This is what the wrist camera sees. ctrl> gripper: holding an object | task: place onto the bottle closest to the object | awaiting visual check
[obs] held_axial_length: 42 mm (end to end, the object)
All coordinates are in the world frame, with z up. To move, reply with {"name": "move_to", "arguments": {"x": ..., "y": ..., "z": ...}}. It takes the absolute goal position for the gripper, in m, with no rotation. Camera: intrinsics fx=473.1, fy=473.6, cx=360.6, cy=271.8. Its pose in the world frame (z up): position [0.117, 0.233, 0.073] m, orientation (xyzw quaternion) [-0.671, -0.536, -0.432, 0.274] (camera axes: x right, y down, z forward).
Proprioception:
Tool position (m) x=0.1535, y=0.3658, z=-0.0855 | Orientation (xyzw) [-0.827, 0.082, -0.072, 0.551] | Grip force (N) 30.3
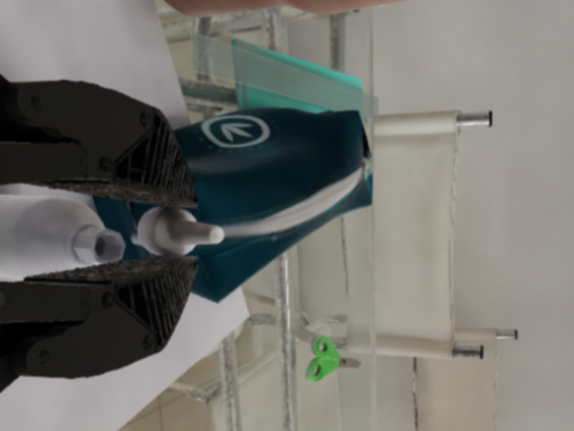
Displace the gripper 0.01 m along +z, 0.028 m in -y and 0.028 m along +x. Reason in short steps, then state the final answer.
Now at x=0.1535, y=0.3658, z=-0.0855
Move by x=0.0280, y=-0.0280, z=0.0100
x: 0.1535 + 0.0280 = 0.1815
y: 0.3658 - 0.0280 = 0.3378
z: -0.0855 + 0.0100 = -0.0755
Final answer: {"name": "move_to", "arguments": {"x": 0.1815, "y": 0.3378, "z": -0.0755}}
